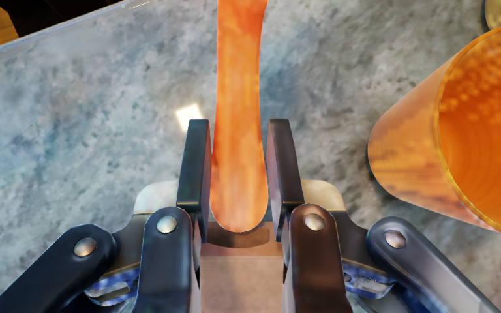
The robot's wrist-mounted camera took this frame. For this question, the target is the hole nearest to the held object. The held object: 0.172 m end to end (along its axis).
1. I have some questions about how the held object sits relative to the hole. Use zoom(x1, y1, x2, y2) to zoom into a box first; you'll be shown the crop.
zoom(120, 0, 390, 270)
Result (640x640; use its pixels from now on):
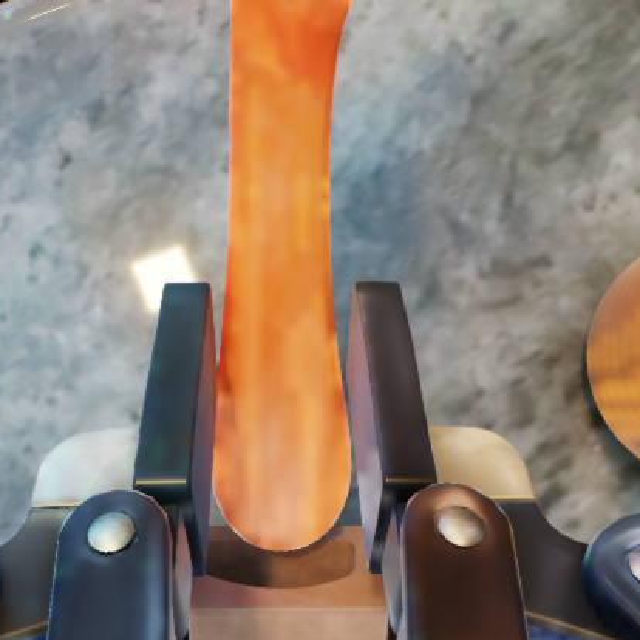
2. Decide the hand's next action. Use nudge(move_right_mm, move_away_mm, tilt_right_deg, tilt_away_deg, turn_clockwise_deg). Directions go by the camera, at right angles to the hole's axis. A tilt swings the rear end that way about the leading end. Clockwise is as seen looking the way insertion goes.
nudge(-0.2, -1.9, 0, 9, 0)
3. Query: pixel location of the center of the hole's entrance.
(277, 563)
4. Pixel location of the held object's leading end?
(279, 538)
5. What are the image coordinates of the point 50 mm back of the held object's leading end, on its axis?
(285, 308)
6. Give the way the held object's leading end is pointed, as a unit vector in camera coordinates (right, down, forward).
[-0.04, 0.81, 0.59]
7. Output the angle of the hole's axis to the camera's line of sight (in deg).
49°
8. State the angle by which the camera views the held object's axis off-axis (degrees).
42°
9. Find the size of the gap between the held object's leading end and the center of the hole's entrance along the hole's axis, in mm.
4.4 mm
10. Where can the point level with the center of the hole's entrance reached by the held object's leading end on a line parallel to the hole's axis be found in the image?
(278, 556)
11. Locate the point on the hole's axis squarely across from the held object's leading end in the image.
(277, 544)
